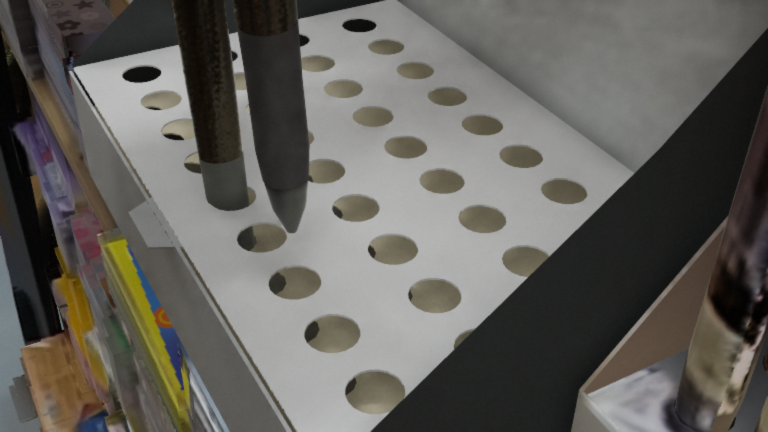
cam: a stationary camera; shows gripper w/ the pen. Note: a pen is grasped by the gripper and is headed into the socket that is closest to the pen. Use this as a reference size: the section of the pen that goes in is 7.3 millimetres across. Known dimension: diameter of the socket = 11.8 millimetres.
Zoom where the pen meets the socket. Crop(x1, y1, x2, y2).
crop(150, 70, 440, 360)
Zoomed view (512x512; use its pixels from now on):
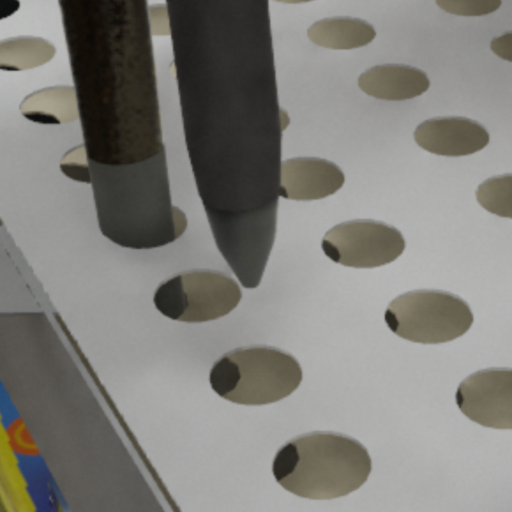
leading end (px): [250, 281]
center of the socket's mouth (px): [255, 374]
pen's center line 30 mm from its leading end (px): [226, 76]
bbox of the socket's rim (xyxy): [209, 345, 302, 405]
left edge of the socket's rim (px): [208, 377]
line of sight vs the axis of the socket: 50°
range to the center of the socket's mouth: 21.1 cm
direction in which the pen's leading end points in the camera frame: [0.02, 0.75, 0.66]
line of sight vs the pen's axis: 48°
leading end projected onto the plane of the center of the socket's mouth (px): [256, 388]
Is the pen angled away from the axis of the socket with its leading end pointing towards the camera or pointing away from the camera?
away
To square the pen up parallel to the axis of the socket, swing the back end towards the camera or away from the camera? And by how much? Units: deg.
away, 5°
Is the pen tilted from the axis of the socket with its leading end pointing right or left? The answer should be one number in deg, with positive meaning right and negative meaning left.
+3
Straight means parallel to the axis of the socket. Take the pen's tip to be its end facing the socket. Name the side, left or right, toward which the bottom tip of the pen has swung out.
right
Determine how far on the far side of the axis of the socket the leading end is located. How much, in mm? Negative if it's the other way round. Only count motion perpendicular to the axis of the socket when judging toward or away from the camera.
-3
